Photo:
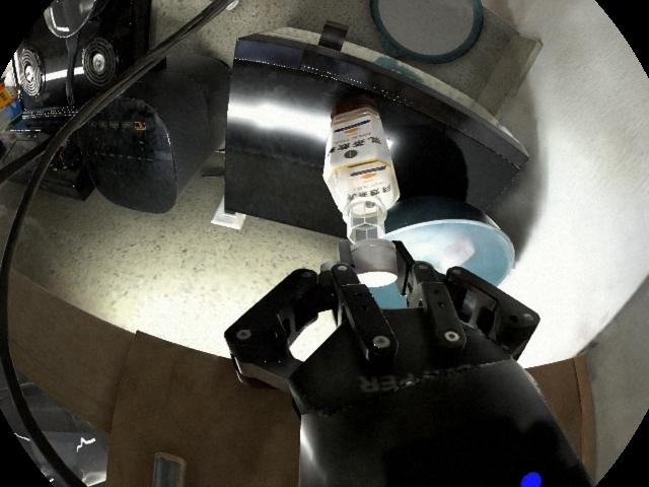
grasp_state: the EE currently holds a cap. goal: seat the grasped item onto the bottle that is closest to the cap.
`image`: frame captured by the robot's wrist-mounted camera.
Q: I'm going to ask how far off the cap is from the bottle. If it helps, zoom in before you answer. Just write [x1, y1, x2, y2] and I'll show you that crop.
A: [320, 200, 430, 310]
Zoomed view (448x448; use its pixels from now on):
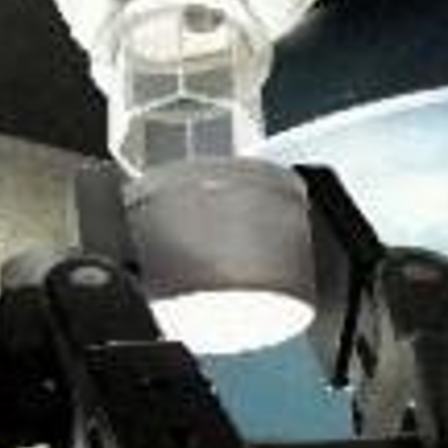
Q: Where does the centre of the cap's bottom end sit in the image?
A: (209, 197)
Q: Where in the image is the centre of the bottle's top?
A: (187, 145)
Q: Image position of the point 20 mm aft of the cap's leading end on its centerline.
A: (217, 314)
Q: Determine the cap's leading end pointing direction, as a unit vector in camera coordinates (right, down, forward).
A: [0.01, -0.90, 0.43]
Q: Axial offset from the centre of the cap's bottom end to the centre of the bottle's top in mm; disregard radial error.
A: 11.5 mm
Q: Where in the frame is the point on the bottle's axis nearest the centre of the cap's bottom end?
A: (189, 198)
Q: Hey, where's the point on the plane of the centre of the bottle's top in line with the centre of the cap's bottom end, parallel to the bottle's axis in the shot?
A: (206, 144)
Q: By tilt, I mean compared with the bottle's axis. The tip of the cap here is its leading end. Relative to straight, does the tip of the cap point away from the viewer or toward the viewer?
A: toward
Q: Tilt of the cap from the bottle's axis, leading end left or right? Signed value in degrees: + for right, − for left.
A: -1
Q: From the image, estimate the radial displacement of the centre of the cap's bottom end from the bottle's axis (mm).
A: 3.3 mm
